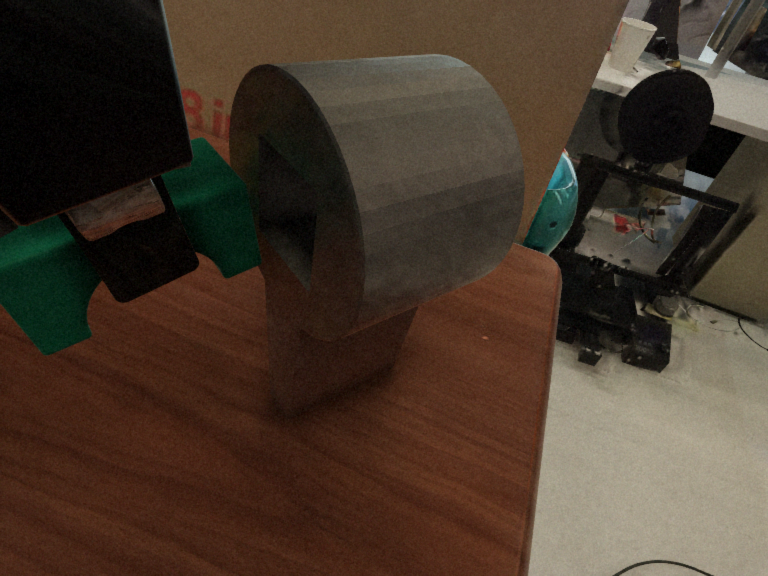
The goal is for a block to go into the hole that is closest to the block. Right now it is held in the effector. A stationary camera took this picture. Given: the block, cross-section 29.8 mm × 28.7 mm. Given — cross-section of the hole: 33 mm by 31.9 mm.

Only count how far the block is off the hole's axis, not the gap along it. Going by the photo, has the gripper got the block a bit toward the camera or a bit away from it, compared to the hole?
A bit away from the camera, 19 mm.
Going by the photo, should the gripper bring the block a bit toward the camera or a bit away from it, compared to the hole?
A bit toward the camera, 19 mm.
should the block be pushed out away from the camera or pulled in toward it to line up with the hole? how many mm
pulled in toward the camera, 19 mm
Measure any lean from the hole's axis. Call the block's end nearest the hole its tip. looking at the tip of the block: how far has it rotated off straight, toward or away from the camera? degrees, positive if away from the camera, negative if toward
-5°
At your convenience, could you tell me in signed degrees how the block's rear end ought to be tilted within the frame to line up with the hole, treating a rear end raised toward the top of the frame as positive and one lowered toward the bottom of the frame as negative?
+7°
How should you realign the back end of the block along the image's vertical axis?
Tilt it up
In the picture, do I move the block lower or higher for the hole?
Move it lower in the picture.
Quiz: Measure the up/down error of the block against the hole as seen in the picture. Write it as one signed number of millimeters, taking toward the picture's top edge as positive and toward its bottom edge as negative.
+7 mm
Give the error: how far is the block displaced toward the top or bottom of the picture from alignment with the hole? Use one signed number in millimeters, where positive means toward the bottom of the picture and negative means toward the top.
-7 mm
